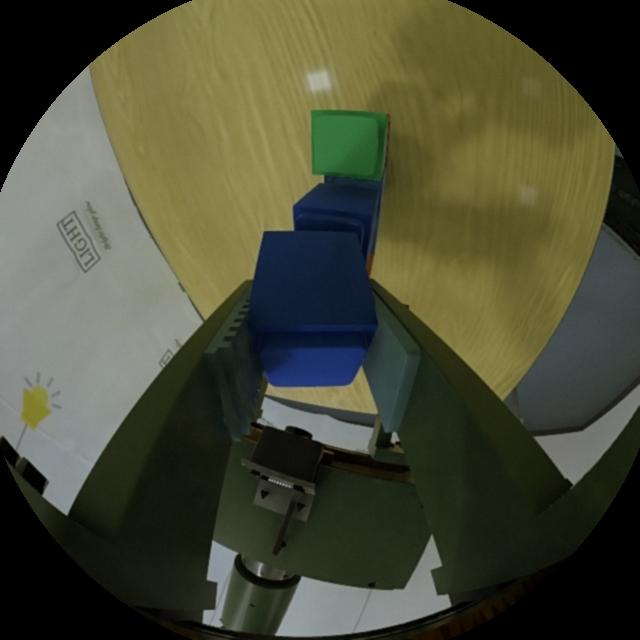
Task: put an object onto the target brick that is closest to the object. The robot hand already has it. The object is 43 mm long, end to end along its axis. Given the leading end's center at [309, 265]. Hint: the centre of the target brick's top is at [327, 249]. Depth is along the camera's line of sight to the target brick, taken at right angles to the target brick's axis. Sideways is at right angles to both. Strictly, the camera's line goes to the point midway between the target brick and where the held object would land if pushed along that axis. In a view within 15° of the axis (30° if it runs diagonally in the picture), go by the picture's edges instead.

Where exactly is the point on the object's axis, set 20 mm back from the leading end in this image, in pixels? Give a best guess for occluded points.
[310, 305]
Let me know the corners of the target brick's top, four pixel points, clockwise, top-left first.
[293, 216], [363, 224], [356, 282], [297, 271]
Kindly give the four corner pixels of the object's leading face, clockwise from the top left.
[263, 230], [356, 232], [344, 293], [271, 292]
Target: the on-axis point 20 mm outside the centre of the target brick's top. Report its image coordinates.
[311, 278]
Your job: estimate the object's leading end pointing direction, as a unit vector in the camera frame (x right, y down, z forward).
[-0.05, -0.82, 0.58]
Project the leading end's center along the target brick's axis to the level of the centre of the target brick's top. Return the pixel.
[316, 252]
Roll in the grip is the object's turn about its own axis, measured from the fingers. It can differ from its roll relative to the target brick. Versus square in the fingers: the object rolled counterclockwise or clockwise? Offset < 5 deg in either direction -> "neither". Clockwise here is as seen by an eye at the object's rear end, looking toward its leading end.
neither
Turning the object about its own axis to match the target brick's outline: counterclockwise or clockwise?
Counterclockwise
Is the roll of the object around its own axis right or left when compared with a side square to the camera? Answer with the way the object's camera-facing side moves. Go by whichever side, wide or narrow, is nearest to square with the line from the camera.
Right
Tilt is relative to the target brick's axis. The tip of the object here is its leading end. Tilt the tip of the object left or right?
Right
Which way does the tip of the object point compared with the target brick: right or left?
Left
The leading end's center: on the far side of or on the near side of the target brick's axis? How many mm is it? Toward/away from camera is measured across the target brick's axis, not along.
3.8 mm to the far side
